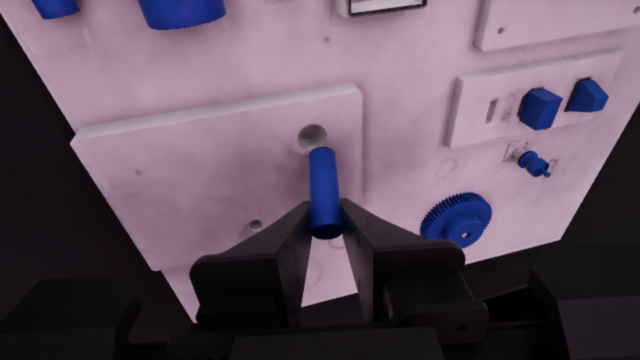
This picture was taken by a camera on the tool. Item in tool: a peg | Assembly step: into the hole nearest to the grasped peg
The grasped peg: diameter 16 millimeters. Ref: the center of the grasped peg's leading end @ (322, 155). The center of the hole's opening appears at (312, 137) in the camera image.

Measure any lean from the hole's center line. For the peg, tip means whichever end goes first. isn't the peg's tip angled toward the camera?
yes
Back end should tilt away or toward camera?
toward
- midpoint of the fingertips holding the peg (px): (328, 204)
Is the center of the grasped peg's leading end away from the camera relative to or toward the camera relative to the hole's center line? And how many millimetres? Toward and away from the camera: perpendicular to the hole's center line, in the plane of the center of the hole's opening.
9.3 mm away
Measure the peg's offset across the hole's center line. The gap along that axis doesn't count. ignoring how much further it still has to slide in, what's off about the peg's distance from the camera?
it's too far
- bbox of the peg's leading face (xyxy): [308, 146, 335, 164]
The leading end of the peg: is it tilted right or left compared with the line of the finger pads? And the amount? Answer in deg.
0°
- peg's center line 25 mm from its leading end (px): (324, 190)
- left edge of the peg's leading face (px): (309, 158)
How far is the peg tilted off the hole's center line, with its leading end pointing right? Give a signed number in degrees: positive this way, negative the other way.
+15
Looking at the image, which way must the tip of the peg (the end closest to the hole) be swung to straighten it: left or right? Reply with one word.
left
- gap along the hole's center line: 7.1 mm
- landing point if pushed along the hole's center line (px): (319, 149)
